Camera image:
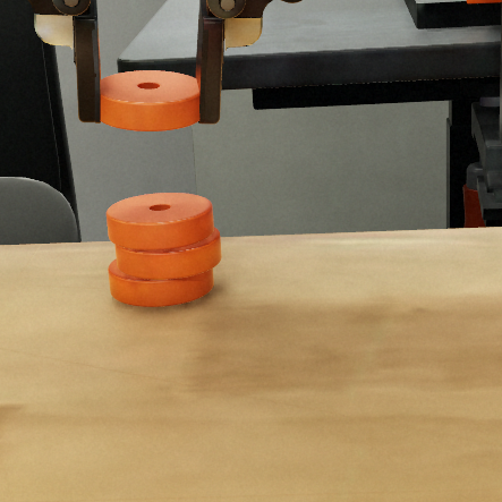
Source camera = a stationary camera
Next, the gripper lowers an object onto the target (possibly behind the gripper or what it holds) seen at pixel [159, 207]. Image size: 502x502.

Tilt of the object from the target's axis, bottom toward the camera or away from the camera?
Away
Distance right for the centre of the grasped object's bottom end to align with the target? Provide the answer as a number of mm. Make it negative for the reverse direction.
0
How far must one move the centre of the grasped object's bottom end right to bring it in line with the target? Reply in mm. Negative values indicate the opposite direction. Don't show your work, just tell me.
0
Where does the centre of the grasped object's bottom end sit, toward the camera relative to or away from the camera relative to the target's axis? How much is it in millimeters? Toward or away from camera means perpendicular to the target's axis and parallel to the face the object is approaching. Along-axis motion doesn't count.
0 mm
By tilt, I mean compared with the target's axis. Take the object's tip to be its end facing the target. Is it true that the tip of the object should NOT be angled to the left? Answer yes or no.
yes
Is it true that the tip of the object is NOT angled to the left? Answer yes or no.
no
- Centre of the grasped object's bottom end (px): (150, 115)
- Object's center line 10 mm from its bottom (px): (149, 86)
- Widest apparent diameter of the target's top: 107 px
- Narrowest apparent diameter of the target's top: 31 px
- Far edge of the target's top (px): (157, 192)
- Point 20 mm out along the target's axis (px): (154, 150)
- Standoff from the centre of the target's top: 32 mm
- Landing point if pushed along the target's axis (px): (158, 206)
